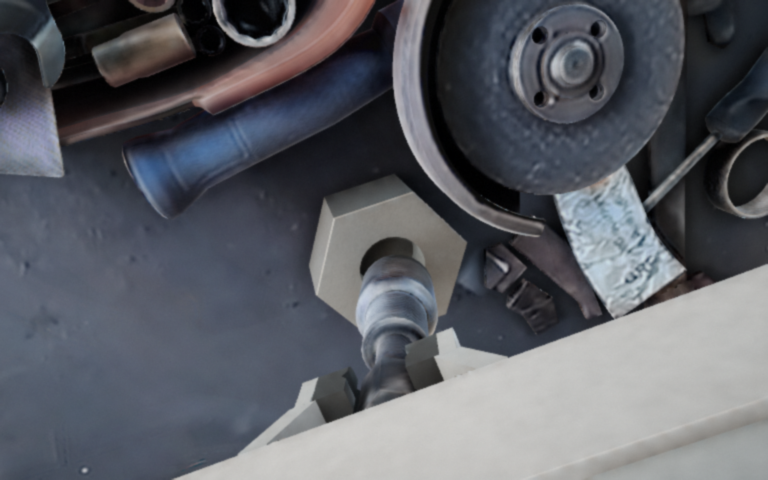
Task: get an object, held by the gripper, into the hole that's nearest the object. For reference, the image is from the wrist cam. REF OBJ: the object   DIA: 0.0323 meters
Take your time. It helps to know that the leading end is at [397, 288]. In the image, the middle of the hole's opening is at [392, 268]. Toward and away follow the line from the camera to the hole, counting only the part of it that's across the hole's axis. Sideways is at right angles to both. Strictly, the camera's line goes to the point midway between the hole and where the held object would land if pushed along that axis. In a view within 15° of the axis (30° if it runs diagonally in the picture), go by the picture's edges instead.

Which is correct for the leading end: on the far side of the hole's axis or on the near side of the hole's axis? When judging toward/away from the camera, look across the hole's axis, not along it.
near side
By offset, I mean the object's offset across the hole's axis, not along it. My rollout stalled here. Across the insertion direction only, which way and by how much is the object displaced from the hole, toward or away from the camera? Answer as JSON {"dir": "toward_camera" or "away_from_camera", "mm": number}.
{"dir": "toward_camera", "mm": 1.7}
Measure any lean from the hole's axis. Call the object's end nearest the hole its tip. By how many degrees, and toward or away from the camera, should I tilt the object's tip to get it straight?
11 degrees, toward the camera.
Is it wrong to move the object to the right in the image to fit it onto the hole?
No
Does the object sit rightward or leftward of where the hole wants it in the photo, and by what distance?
Leftward, 2.9 mm
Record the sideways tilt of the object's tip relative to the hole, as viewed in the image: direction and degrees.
Right, 9°
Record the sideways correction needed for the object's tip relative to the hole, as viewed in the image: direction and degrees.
Left, 9°
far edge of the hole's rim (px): [408, 294]
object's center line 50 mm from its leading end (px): [396, 331]
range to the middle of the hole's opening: 28.7 cm
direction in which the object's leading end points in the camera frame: [0.03, -0.24, 0.97]
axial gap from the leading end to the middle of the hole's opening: 24.5 mm
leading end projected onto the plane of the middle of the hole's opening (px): [386, 269]
